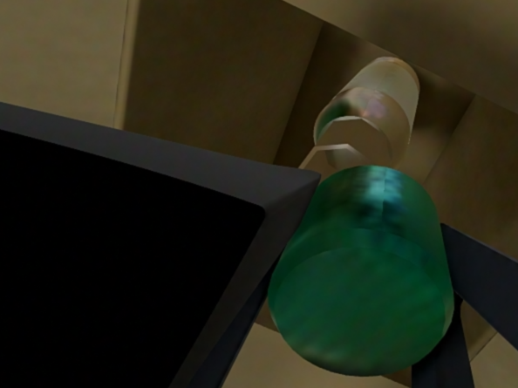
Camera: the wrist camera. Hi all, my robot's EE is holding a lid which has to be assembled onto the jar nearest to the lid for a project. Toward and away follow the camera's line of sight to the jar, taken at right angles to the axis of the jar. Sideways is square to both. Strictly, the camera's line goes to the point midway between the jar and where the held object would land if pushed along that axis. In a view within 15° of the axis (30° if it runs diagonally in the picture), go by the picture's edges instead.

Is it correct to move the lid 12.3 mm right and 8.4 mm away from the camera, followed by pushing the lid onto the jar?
No. That move goes the wrong way. Swing the lid's back end 5° left and 6° away from the camera, pivoting on its leading end. Shift the lid 12.3 mm left and 8.4 mm away from the camera. Then push it straight on.
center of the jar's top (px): [339, 181]
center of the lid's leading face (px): [371, 226]
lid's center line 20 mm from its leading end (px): [364, 302]
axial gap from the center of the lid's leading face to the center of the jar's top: 22.2 mm
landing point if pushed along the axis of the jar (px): [385, 173]
